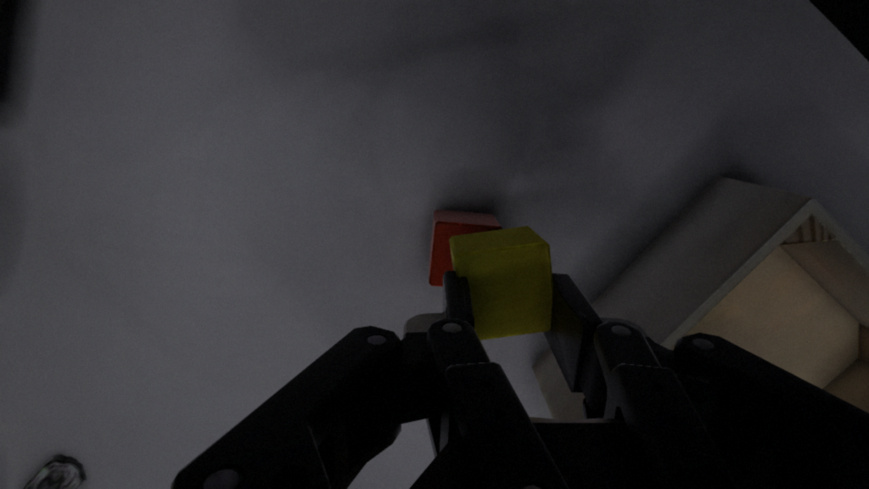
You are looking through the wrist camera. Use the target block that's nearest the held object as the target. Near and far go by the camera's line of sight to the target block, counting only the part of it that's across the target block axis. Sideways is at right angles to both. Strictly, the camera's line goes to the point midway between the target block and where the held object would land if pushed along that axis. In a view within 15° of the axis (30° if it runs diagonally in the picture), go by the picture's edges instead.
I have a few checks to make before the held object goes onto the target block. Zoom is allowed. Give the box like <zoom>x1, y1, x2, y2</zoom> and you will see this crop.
<zoom>380, 170, 580, 370</zoom>
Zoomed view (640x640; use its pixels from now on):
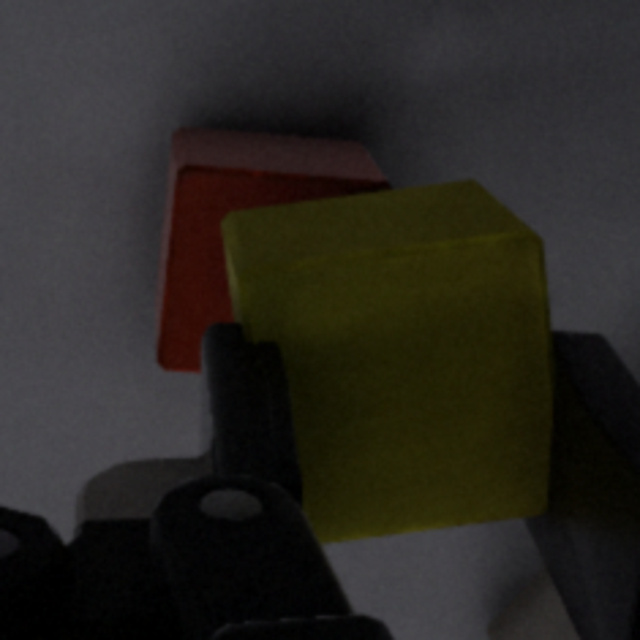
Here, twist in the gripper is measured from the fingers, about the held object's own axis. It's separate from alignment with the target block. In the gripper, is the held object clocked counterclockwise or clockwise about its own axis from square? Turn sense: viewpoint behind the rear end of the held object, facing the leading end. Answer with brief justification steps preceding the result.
Across its leading end, its midline runs from (235, 336) to (494, 301)
Square in the fingers, that would run from (234, 315) to (494, 322)
So it's rolled about 9° counterclockwise
Answer: counterclockwise
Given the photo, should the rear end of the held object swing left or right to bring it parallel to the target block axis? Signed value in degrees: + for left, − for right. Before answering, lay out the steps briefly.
Leading end at (364, 318)
20 mm back along its center line: (392, 371)
If it were straight, that would be at (390, 376)
The difference has a component of 3.6 px right
At about 9.66 px/mm, that's 3.6 / 9.66 = 0.4 mm
Its rear end leans asin(0.4 / 20) = 1° that way, so its leading end points left
Answer: 1
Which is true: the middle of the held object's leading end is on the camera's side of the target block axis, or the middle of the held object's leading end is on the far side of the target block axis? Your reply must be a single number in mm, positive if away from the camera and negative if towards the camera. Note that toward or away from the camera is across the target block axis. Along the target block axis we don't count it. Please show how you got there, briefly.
Leading end at (364, 318), target block at (274, 278)
Gap along the axis ≈ 31.2 mm
Pushed straight on, it lands at (333, 249)
Its miss has a component of 7.8 px towards the camera
Scale that way ≈ 7.1 px/mm
Offset = 7.8 / 7.1 = 1.1 mm
Answer: -1.1
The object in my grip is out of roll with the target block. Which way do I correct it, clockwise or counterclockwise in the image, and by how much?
Clockwise, by 13°.
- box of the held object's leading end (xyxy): [219, 176, 505, 456]
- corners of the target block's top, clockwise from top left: (175, 163), (396, 182), (369, 389), (155, 372)
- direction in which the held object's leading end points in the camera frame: [-0.03, -0.23, 0.97]
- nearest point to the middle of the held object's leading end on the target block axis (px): (295, 353)
